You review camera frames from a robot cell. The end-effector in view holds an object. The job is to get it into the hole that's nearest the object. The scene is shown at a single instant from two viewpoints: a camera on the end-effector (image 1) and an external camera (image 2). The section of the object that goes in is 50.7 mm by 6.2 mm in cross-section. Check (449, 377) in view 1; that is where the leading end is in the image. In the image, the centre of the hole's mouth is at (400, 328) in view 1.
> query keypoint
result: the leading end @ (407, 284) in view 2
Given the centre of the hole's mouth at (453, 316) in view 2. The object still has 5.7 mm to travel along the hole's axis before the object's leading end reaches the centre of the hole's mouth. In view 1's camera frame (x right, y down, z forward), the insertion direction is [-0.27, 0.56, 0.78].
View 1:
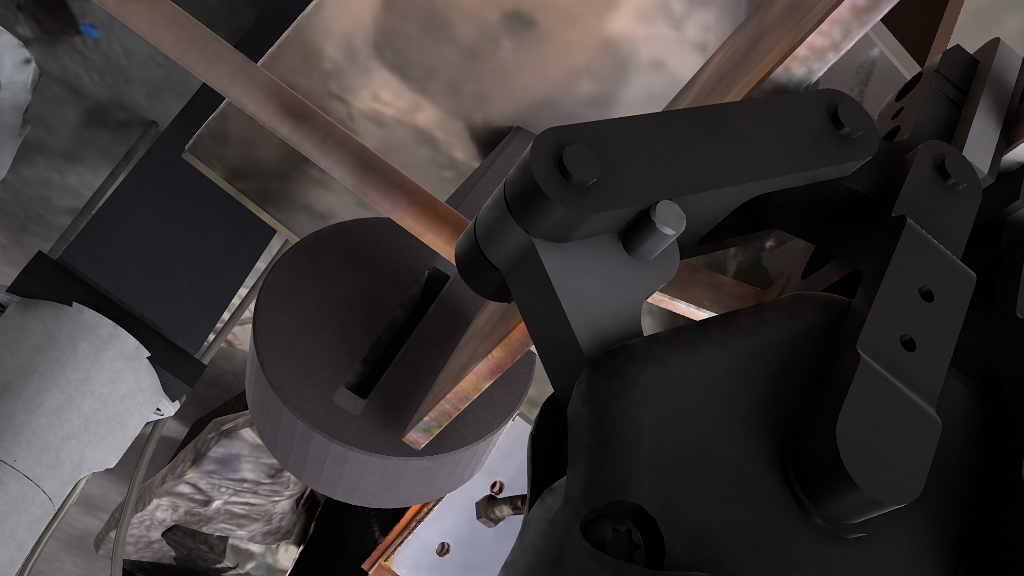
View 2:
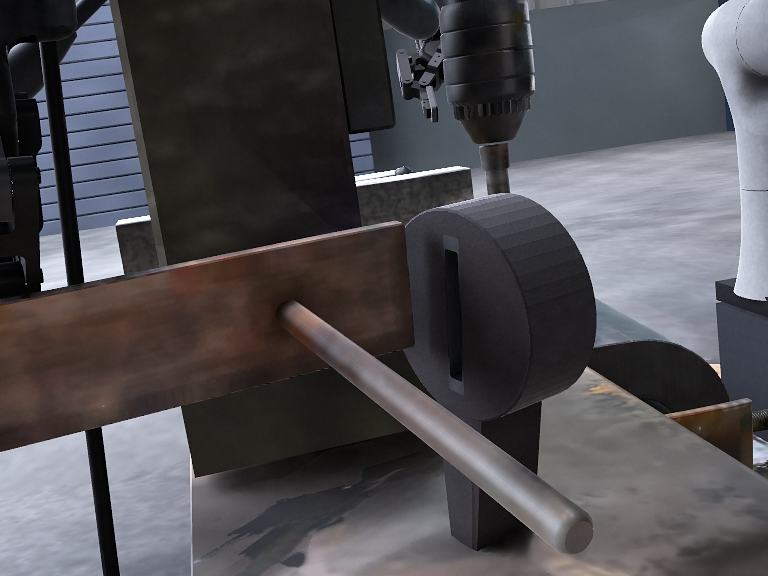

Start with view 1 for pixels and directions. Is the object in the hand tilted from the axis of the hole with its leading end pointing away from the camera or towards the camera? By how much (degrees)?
away, 1 deg
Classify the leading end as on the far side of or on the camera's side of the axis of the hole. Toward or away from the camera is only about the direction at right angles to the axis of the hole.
camera's side
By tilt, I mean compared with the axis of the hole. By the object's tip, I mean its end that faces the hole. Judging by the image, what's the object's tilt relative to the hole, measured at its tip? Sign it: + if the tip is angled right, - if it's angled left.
-11°
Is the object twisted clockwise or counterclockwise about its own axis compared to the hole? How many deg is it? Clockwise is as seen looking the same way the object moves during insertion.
counterclockwise, 1 deg
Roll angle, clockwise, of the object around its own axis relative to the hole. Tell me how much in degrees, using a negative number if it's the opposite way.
-1
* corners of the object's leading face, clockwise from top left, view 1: (478, 310), (495, 322), (417, 453), (398, 440)
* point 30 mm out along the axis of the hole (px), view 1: (420, 268)
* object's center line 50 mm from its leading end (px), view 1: (529, 292)
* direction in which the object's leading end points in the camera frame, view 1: [-0.43, 0.48, 0.76]
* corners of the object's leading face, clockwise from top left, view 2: (398, 219), (405, 222), (416, 346), (409, 342)
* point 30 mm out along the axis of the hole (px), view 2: (390, 336)
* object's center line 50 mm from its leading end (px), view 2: (287, 311)
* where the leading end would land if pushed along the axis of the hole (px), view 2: (419, 280)
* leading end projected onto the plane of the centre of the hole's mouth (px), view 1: (445, 387)
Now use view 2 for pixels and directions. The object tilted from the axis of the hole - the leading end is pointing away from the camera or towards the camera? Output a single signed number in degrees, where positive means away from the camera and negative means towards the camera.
-10
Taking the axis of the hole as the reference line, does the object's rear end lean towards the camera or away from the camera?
away
